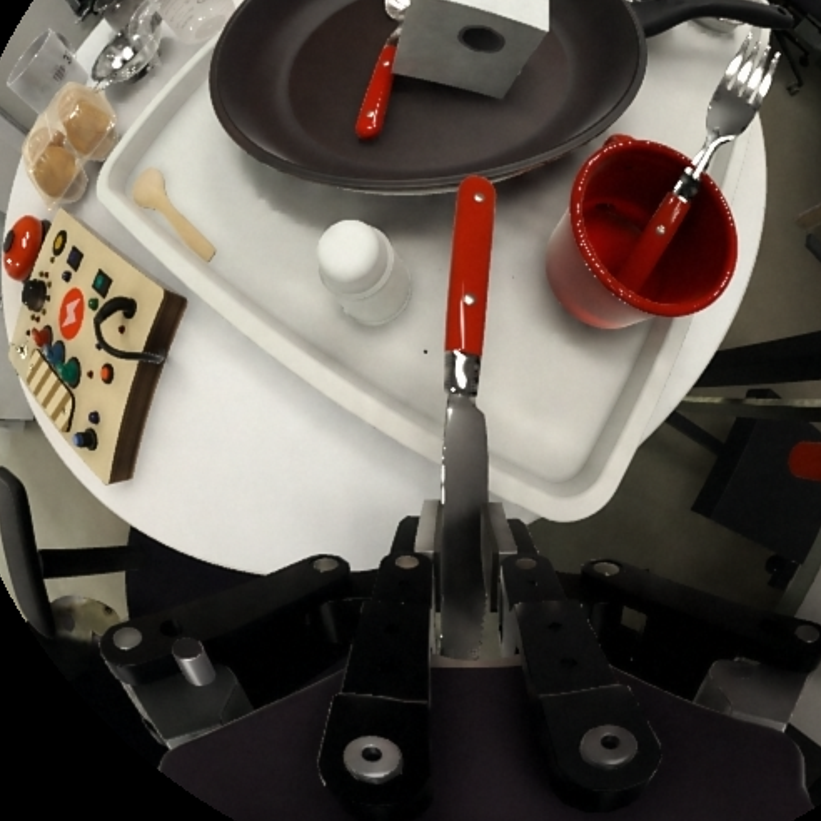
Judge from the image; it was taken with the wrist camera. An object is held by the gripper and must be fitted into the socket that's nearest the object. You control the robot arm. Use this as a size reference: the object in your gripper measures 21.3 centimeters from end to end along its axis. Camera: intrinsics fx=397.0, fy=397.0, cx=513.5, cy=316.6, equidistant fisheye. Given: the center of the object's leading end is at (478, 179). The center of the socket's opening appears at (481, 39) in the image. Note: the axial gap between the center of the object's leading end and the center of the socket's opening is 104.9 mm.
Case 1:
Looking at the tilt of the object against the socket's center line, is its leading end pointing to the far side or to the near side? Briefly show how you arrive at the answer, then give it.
If it were straight, the object would be seen about 60° from end-on
It's seen about 44° from end-on
Its tail end leans 60 - 44 = 16° to the near side, so its leading end points to the far side
Answer: Far side

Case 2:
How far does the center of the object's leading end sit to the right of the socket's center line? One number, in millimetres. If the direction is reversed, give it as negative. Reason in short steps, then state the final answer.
Leading end at (478, 179), socket at (481, 39)
Gap along the axis ≈ 104.9 mm
Pushed straight in, it lands at (495, 38)
Its miss has a component of 13.3 px right
Scale that way ≈ 1.65 px/mm
Offset = 13.3 / 1.65 = 8.1 mm
Answer: +8.1

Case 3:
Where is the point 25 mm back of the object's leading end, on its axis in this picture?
(474, 219)

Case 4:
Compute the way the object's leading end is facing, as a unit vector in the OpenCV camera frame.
[0.01, -0.90, 0.44]

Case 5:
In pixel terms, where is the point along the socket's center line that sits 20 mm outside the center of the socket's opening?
(478, 59)
